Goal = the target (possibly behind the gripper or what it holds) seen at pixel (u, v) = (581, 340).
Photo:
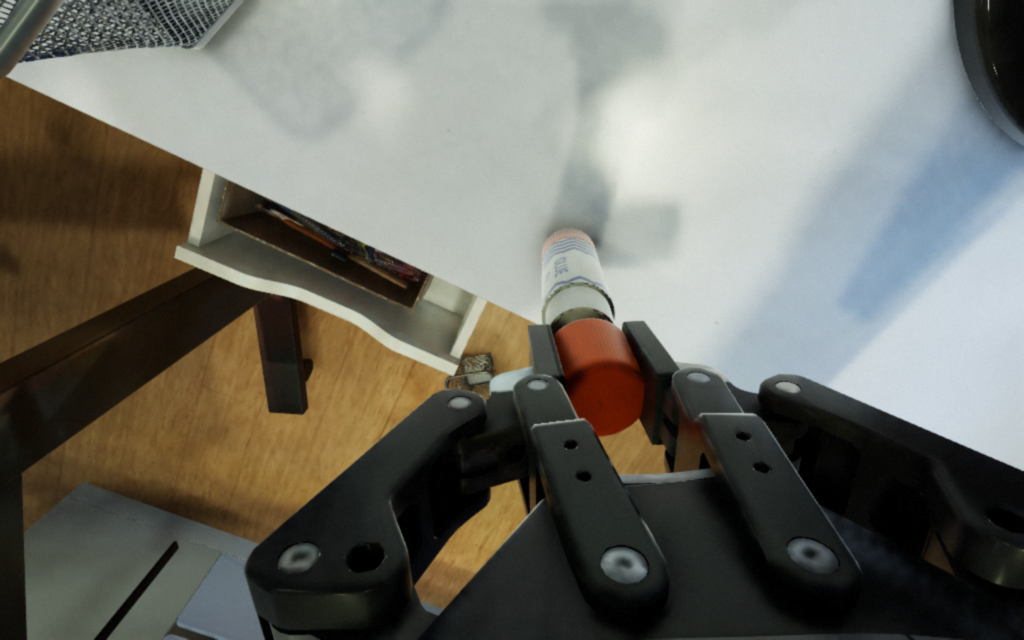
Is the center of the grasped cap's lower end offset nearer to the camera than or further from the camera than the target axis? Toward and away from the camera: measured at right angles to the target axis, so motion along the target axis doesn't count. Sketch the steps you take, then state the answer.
Leading end at [587, 355], target at [581, 340]
Gap along the axis ≈ 6.4 mm
Pushed straight on, it lands at [585, 346]
Its miss has a component of 6.6 px further from the camera
Scale that way ≈ 2.71 px/mm
Offset = 6.6 / 2.71 = 2.4 mm
Answer: Further
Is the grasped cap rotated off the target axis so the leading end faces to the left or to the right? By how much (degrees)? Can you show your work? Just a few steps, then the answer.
Leading end at [587, 355]
20 mm back along its center line: [599, 392]
If it were straight, that would be at [592, 387]
The difference has a component of 6.1 px to the right
At about 3.53 px/mm, that's 6.1 / 3.53 = 1.7 mm
Its back end leans asin(1.7 / 20) = 5° that way, so its leading end points to the left
Answer: Left, 5 degrees
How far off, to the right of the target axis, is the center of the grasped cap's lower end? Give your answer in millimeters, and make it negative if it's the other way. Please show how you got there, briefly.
Leading end at [587, 355], target at [581, 340]
Gap along the axis ≈ 6.4 mm
Pushed straight on, it lands at [585, 346]
Its miss has a component of 2.8 px to the right
Scale that way ≈ 3.05 px/mm
Offset = 2.8 / 3.05 = 0.9 mm
Answer: 0.9
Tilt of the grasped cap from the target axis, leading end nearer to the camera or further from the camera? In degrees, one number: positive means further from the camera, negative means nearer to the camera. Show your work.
Leading end at [587, 355]
20 mm back along its center line: [599, 392]
If it were straight, that would be at [592, 387]
The difference has a component of 6.4 px further from the camera
At about 3.01 px/mm, that's 6.4 / 3.01 = 2.1 mm
Its back end leans asin(2.1 / 20) = 6° that way, so its leading end points nearer to the camera
Answer: -6
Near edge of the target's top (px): [576, 307]
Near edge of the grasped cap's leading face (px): [581, 318]
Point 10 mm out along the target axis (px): [583, 354]
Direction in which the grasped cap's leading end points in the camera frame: [-0.05, -0.48, 0.87]
